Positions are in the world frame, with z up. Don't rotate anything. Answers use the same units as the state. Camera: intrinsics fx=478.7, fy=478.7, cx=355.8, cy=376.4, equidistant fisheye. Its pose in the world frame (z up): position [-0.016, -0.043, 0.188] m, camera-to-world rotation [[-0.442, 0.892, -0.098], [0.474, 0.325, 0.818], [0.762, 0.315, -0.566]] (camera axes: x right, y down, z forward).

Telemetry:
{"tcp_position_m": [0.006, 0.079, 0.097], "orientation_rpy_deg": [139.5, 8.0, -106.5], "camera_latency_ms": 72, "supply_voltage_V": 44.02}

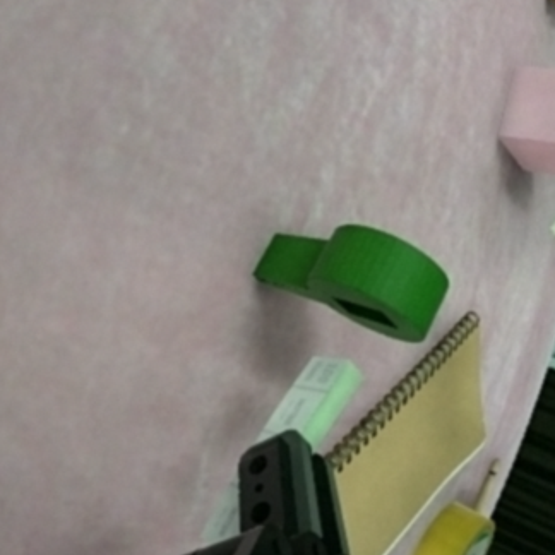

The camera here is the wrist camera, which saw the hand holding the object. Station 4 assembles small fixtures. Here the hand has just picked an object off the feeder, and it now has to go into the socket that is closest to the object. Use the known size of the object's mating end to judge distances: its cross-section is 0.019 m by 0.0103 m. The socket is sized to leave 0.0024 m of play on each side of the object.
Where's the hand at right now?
[0.006, 0.079, 0.097]

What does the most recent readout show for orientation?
[139.5, 8.0, -106.5]
